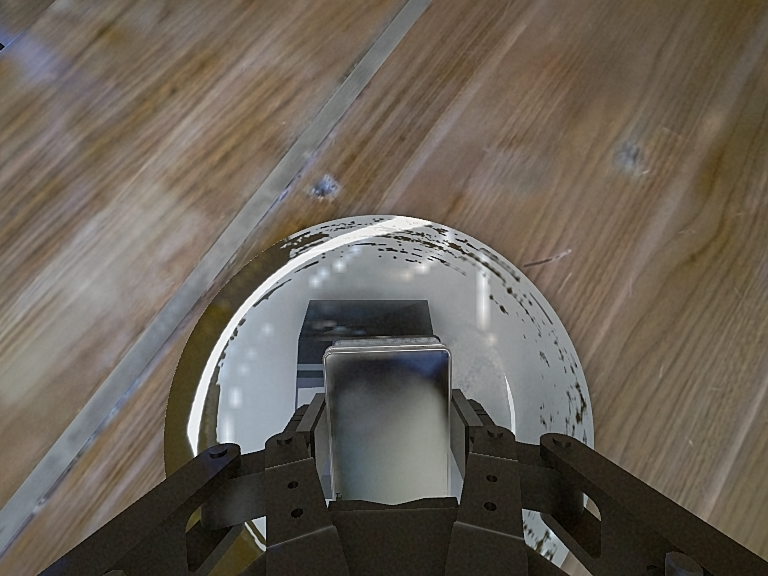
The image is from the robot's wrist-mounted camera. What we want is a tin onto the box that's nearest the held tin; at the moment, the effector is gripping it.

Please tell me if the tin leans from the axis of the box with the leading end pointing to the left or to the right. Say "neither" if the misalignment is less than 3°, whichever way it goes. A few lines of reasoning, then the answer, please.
Leading end at (388, 407)
20 mm back along its center line: (389, 434)
If it were straight, that would be at (389, 416)
The difference has a component of 0.3 px to the right
At about 2.37 px/mm, that's 0.3 / 2.37 = 0.1 mm
Its tail end leans asin(0.1 / 20) = 0° that way
So: neither
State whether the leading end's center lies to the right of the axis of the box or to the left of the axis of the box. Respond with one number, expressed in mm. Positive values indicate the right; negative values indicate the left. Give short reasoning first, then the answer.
Leading end at (388, 407), box at (365, 415)
Gap along the axis ≈ 20.9 mm
Pushed straight on, it lands at (387, 400)
Its miss has a component of 22.2 px to the right
Scale that way ≈ 1.83 px/mm
Offset = 22.2 / 1.83 = 12.1 mm
So: 12.1
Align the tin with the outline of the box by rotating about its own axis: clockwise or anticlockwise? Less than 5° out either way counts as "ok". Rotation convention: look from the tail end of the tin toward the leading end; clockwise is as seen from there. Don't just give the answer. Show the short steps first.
Across its leading end, its midline runs from (336, 409) to (440, 405)
Matched to the box, that would run from (336, 407) to (440, 407)
So it's rolled about 2° anticlockwise
So: ok
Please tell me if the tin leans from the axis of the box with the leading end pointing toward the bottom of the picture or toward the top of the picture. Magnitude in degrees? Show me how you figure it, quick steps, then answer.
Leading end at (388, 407)
20 mm back along its center line: (389, 434)
If it were straight, that would be at (389, 416)
The difference has a component of 18.5 px toward the bottom of the picture
At about 2.52 px/mm, that's 18.5 / 2.52 = 7.3 mm
Its tail end leans asin(7.3 / 20) = 21° that way, so its leading end points toward the top of the picture
So: up, 21°
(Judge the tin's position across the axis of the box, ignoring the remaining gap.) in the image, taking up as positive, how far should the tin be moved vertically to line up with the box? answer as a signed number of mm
-7.7 mm
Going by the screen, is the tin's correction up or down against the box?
The correction is down on the screen.
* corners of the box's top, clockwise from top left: (297, 338), (435, 337), (440, 499), (289, 500)
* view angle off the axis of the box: 12°
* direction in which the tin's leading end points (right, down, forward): [-0.01, -0.19, 0.98]
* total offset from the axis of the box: 14.4 mm
